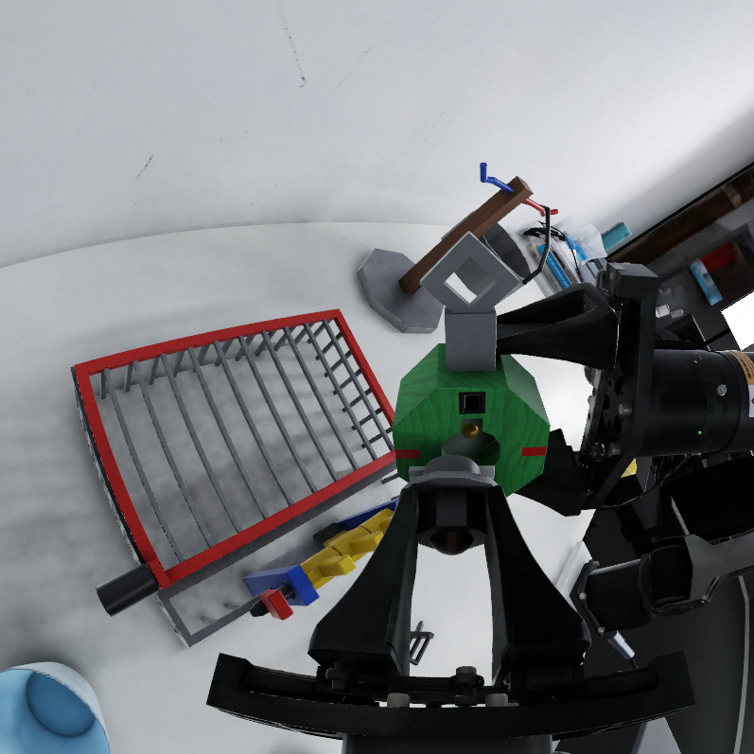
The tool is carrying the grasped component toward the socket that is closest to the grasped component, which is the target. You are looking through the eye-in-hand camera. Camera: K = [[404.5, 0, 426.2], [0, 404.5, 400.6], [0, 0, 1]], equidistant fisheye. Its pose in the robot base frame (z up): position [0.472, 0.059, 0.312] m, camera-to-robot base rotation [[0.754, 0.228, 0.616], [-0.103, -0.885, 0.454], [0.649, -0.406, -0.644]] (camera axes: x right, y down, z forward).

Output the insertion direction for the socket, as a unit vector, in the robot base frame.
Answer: [0.41, 0.87, -0.28]
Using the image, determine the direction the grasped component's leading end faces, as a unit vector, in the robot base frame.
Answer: [0.25, 0.96, -0.09]
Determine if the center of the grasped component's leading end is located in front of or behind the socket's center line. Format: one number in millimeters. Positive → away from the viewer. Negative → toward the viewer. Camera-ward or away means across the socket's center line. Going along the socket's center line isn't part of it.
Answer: 2
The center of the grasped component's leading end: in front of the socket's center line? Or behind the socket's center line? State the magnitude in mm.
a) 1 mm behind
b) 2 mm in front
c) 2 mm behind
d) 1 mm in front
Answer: c
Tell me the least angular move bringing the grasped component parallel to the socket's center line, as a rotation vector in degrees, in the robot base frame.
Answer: [-11, 2, -10]
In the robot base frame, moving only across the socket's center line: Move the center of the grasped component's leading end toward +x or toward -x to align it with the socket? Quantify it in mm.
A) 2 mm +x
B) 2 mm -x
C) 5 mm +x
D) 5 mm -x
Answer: C
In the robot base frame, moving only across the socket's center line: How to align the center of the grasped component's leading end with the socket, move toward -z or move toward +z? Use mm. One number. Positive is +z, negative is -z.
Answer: 7
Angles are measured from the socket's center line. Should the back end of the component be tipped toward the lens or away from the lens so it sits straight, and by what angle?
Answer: Toward the lens, 15°
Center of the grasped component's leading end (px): (451, 468)
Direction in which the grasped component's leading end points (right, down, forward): [0.03, -0.76, 0.65]
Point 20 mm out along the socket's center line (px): (473, 486)
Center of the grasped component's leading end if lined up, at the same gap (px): (472, 463)
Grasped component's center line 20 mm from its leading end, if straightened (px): (451, 503)
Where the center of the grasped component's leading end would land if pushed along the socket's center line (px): (451, 457)
